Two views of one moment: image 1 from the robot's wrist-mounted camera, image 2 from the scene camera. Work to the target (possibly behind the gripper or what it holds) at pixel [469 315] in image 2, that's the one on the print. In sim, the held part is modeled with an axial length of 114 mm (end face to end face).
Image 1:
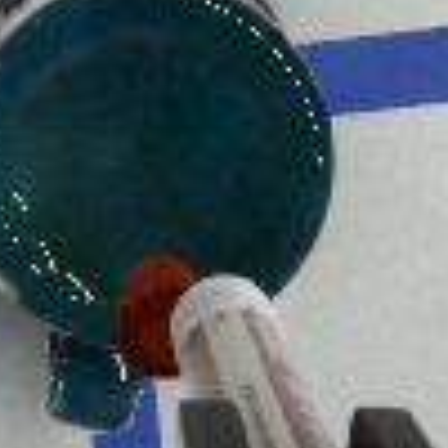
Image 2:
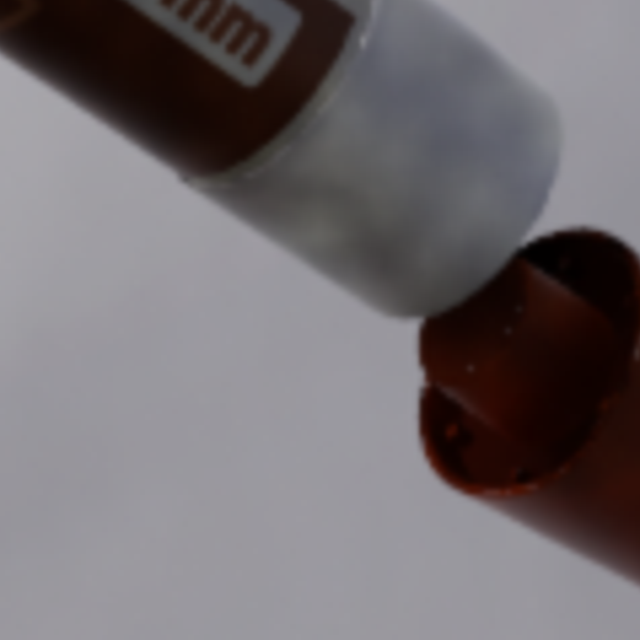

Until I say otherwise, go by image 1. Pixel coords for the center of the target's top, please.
[169, 343]

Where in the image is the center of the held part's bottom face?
[222, 324]

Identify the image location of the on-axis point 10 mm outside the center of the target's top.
[174, 363]

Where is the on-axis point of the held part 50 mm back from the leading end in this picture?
[262, 436]

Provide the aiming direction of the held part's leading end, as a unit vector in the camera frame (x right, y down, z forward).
[-0.01, -0.37, 0.93]

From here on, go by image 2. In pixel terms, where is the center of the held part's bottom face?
[458, 196]

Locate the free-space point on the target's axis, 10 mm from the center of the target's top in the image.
[355, 234]

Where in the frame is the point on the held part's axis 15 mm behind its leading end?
[287, 71]

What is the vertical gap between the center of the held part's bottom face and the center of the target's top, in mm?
0.3 mm

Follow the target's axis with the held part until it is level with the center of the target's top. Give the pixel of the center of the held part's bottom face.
[462, 199]

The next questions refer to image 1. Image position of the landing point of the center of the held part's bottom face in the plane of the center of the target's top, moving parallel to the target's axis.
[221, 324]

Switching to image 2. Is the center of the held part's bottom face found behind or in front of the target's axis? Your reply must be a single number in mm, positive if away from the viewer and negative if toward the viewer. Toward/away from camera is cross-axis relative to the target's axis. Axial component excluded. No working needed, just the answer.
7.8

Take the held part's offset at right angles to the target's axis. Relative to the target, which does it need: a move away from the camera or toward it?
toward

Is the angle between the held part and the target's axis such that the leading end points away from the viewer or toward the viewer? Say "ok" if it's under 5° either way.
ok

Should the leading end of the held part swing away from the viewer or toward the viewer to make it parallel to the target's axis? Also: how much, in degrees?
away, 1°

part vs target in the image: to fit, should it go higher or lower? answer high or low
low
